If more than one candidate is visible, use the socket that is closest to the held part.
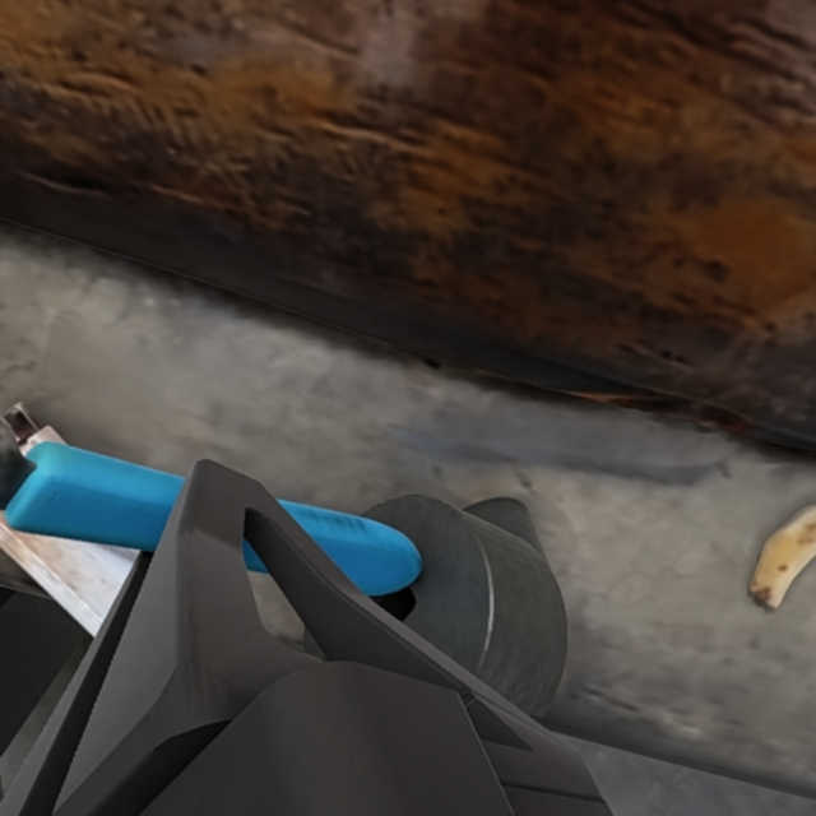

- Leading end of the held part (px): (408, 568)
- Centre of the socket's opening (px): (388, 614)
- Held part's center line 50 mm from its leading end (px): (263, 537)
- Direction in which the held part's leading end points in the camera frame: [0.58, 0.29, 0.76]
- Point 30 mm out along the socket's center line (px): (299, 589)
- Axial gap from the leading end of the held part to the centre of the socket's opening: 1.2 mm
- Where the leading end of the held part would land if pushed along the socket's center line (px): (411, 569)
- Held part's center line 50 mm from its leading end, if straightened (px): (253, 513)
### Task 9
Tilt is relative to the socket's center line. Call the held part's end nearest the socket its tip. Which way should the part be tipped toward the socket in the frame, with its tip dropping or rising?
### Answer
dropping
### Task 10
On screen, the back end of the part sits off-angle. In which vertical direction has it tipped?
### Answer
Down
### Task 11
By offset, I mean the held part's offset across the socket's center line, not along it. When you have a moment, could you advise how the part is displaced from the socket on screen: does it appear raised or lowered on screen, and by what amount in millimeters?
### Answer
Raised, 12.4 mm
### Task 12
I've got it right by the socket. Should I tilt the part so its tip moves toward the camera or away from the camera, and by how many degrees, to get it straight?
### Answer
Tip toward the camera, 7°
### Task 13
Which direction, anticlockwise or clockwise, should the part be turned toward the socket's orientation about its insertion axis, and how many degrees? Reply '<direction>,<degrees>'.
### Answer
anticlockwise,4
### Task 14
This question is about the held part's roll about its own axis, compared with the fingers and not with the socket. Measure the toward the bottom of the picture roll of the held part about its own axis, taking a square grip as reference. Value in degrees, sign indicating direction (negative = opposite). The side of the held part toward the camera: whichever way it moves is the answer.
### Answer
1
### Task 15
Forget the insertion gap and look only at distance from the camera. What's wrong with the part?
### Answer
Too close to the camera.
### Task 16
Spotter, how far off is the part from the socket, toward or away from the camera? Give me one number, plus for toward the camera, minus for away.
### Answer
+3.4 mm
